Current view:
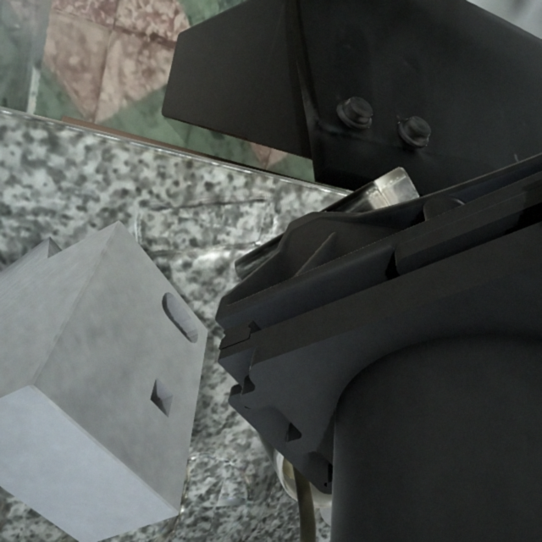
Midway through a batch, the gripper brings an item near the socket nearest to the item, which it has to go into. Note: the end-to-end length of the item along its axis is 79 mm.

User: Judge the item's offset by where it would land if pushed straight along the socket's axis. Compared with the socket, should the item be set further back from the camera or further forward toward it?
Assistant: Further forward
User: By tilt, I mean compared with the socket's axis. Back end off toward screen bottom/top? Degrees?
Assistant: Toward screen top, 5°
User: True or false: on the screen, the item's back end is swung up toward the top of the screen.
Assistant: True
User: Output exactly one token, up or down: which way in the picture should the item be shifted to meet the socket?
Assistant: down
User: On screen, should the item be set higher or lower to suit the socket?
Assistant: lower
